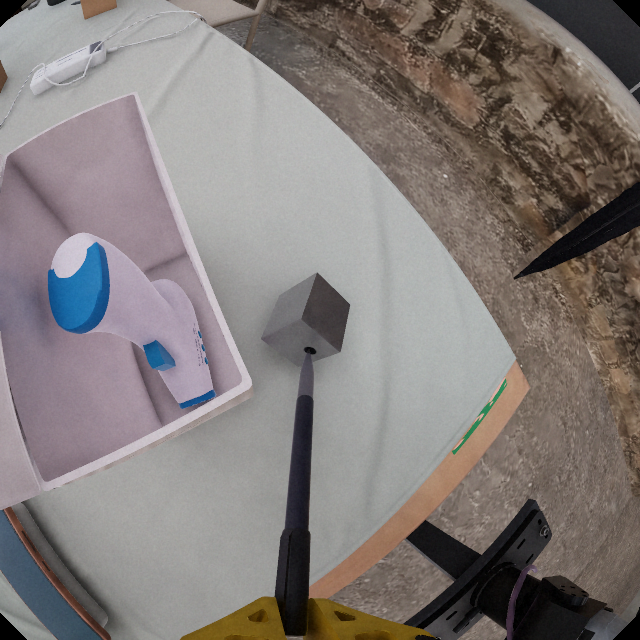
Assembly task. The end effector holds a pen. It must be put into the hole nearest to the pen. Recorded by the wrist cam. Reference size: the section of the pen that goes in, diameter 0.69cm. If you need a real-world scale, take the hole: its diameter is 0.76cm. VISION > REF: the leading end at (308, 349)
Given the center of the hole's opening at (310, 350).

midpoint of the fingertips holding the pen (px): (288, 604)
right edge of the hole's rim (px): (316, 352)
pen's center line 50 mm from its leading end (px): (303, 413)
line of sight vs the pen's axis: 38°
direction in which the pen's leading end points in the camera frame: [0.02, -0.53, 0.85]
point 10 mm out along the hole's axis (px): (306, 363)
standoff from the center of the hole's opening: 3.0 mm
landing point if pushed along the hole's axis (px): (309, 346)

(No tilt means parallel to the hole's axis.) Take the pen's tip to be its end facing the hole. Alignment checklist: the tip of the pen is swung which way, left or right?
left

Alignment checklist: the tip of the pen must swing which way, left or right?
right

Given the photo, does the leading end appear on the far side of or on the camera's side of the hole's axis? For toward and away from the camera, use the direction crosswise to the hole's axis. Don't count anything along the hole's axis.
camera's side

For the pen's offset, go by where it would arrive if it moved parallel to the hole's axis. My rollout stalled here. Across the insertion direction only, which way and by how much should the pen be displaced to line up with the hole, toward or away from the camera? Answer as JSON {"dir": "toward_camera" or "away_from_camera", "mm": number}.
{"dir": "away_from_camera", "mm": 4.9}

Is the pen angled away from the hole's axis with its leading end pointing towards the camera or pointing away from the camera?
away

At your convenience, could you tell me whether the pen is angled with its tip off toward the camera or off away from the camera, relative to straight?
Away
